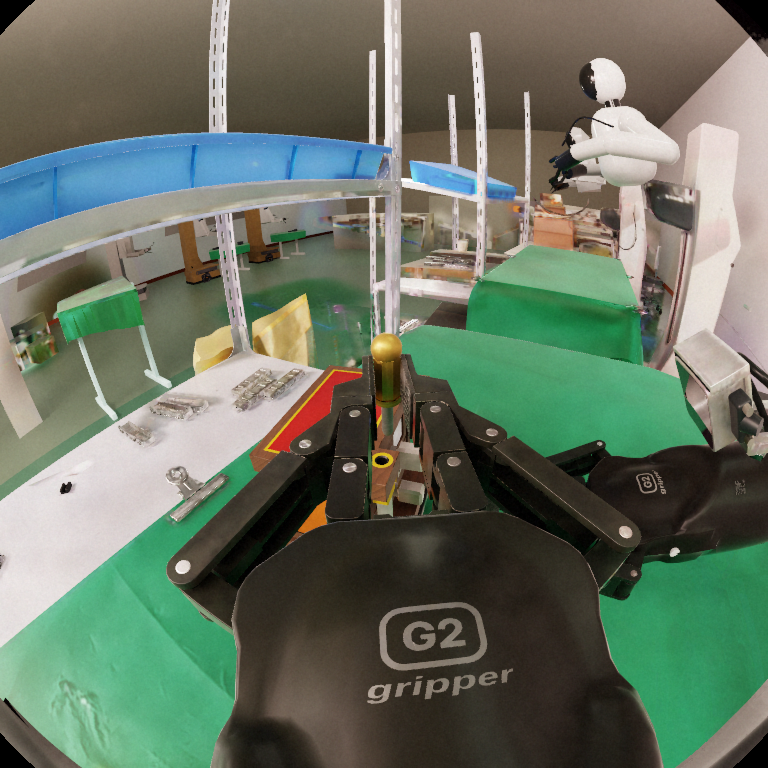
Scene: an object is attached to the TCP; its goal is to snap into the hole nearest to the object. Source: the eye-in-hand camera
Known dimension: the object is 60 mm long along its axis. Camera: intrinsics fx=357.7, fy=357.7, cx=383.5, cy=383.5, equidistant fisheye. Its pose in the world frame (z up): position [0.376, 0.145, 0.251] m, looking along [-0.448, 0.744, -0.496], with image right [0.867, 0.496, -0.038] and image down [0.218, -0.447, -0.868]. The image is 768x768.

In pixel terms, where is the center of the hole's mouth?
x=381, y=460
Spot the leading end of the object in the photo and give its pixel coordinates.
x=387, y=433
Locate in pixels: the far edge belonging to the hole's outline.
x=381, y=455
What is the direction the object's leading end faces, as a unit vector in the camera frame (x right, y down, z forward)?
[0.02, 0.79, 0.61]
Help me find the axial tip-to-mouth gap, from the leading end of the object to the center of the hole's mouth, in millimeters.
20 mm
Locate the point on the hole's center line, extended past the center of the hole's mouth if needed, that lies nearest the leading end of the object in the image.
x=380, y=431
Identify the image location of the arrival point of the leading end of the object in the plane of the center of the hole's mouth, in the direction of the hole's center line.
x=388, y=461
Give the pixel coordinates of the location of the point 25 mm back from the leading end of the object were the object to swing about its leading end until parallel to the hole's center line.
x=386, y=393
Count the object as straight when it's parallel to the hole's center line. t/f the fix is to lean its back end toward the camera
false
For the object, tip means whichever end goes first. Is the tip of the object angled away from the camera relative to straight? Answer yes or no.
yes
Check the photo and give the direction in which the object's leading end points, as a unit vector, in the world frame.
[-0.09, 0.11, -0.99]
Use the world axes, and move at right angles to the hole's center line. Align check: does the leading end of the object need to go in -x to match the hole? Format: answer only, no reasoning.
yes
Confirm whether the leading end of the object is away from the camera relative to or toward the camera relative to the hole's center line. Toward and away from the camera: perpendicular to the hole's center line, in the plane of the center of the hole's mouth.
toward
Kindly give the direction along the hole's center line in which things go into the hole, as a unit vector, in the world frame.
[0.00, 0.00, -1.00]
